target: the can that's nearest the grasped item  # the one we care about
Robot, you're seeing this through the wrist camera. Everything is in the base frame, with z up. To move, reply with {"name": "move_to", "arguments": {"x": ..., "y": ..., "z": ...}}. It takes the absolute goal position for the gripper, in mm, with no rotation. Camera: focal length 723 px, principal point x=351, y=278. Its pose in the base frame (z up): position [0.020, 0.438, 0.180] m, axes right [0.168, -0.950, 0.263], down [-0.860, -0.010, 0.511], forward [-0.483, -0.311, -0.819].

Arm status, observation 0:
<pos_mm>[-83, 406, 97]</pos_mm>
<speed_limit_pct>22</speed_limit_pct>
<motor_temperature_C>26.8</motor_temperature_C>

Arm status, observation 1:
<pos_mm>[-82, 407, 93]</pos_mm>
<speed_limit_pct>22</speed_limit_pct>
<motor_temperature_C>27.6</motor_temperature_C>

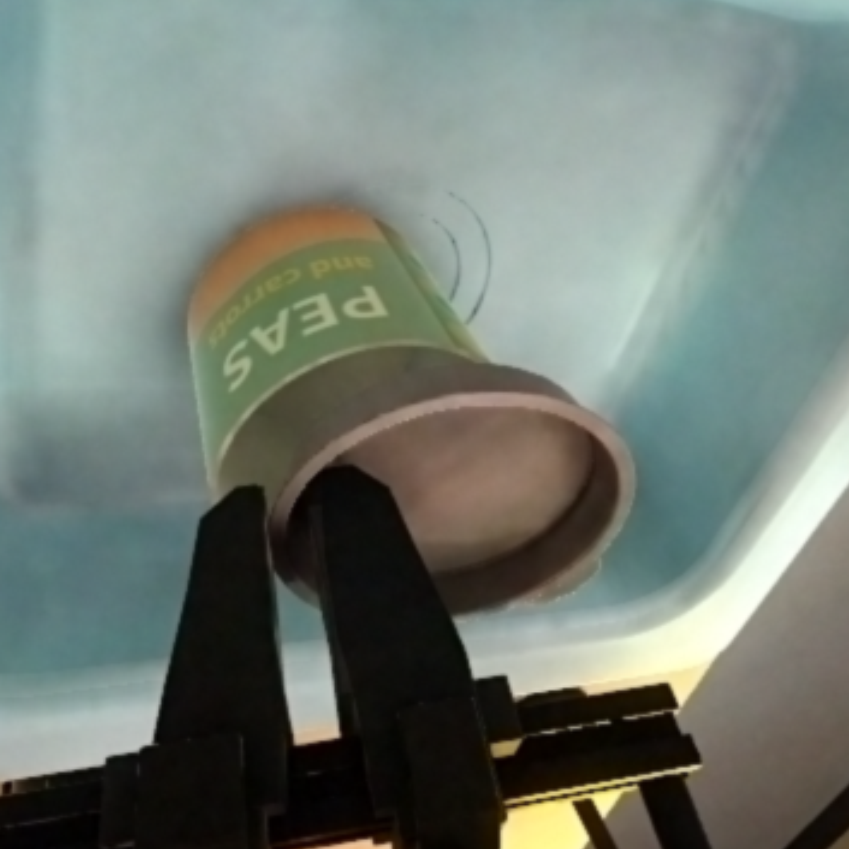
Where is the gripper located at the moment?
[-82, 407, 93]
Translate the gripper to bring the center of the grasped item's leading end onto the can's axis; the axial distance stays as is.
{"name": "move_to", "arguments": {"x": -86, "y": 418, "z": 93}}
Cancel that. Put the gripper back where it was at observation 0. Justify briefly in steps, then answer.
Now at [-82, 407, 93]
Move by [-1, -1, 4]
x: -82 - 1 = -83
y: 407 - 1 = 406
z: 93 + 4 = 97
So: {"name": "move_to", "arguments": {"x": -83, "y": 406, "z": 97}}
